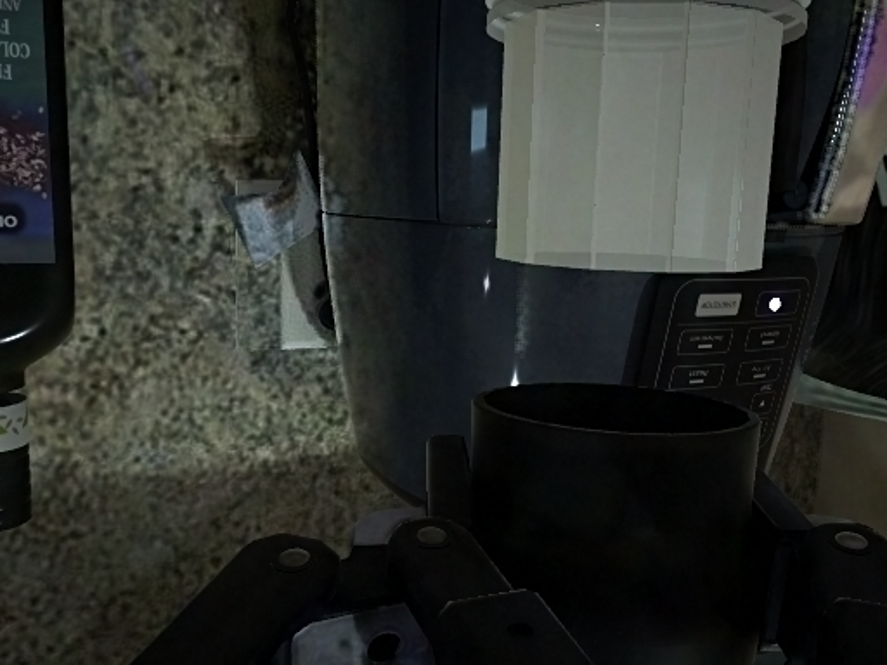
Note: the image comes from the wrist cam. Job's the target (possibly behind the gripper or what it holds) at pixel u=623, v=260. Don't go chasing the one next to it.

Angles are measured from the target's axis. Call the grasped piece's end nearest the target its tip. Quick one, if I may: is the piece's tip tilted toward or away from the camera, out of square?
Away
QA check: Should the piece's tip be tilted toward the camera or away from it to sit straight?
The tip should be tilted 3° toward the camera.
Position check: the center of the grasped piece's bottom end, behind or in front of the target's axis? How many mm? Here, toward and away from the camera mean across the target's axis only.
Unclear from this view: probably between 10.0 mm in front and 7.0 mm behind. I'd look again from closer, or from another side.
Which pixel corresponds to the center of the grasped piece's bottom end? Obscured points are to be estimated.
[612, 403]
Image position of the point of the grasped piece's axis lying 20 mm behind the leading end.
[606, 520]
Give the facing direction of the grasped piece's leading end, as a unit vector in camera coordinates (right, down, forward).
[0.03, -0.99, -0.11]
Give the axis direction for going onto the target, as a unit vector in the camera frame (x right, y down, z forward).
[0.03, -0.99, -0.16]
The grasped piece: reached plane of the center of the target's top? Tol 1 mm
no
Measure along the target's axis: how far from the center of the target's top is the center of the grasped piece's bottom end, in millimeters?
23.8 mm
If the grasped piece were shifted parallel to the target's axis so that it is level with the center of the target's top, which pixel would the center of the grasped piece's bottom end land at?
[622, 260]
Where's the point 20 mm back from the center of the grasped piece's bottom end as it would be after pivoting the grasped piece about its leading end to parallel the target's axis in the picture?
[605, 518]
